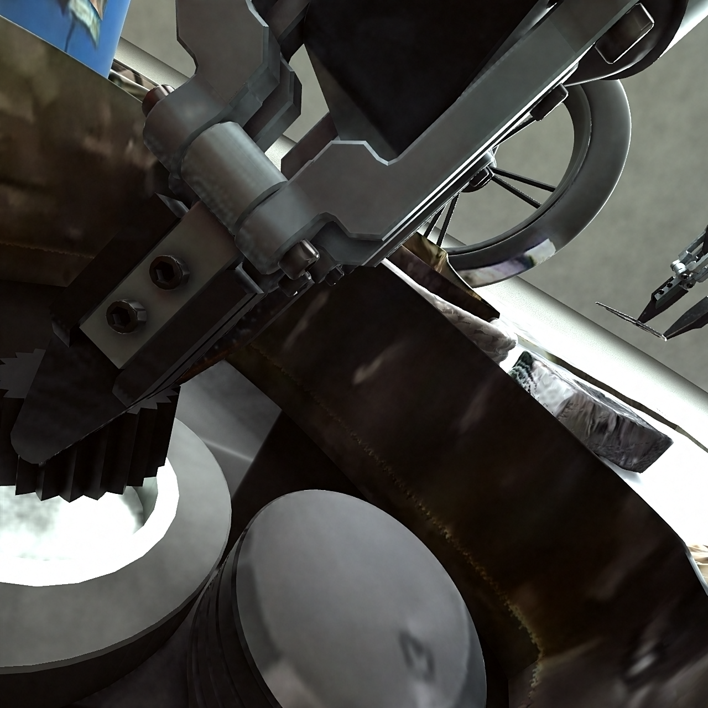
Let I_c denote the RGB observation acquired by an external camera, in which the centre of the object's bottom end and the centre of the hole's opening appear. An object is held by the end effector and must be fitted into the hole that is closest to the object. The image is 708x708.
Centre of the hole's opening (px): [66, 481]
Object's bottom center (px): [82, 452]
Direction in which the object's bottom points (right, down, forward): [-0.28, 0.92, 0.25]
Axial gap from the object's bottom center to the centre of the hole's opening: 6.9 mm
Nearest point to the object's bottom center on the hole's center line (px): [74, 462]
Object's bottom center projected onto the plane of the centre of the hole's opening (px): [74, 471]

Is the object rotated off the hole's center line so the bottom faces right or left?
Right

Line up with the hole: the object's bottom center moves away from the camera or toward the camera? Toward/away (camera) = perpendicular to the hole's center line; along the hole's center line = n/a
Toward

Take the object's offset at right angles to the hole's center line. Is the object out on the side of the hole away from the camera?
Yes

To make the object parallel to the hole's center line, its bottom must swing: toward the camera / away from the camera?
Away

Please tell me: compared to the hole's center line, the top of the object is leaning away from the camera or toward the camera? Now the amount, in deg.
11° away
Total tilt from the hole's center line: 15°
